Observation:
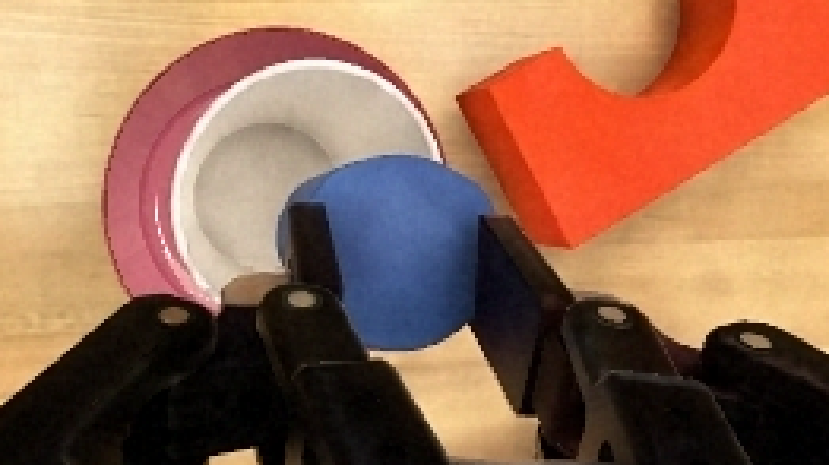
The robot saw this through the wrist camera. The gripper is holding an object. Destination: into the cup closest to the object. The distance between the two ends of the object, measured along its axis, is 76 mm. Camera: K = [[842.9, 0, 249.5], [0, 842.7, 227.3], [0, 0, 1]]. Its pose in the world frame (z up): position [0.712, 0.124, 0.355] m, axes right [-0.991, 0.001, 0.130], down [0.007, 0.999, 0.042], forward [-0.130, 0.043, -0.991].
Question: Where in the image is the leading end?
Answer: (347, 237)
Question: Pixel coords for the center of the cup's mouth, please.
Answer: (310, 197)
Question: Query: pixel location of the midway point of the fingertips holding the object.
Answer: (393, 250)
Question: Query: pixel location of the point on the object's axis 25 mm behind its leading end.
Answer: (362, 241)
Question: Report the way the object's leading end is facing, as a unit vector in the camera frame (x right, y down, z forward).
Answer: [-0.04, -0.03, 1.00]
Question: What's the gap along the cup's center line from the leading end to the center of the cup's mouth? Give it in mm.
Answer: Unclear from nearly end-on: about 0 to 8 mm. A side view would settle it.
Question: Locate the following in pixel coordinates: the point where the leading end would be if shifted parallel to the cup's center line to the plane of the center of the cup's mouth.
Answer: (342, 236)
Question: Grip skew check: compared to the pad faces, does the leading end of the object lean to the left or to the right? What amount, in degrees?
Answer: 0.5 deg left
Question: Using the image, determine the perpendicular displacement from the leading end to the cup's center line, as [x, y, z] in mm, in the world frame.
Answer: [9.5, -11.3, 0.0]
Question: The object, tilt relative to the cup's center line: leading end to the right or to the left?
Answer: right
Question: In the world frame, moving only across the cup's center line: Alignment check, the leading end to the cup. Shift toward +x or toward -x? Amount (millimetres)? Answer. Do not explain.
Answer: 9.5 mm +x
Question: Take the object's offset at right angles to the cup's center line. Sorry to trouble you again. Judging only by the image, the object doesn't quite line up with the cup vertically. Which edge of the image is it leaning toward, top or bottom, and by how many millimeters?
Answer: Bottom, 11.3 mm
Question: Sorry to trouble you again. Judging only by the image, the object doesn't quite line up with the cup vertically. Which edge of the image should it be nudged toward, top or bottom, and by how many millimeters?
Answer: Top, 11.3 mm
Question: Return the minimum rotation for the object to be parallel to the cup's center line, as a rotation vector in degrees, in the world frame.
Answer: [-1, -5, 0]
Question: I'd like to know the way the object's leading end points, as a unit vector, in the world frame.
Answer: [-0.09, 0.02, -1.00]
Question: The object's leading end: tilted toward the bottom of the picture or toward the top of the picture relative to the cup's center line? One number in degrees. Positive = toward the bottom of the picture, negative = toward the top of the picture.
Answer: +0.9
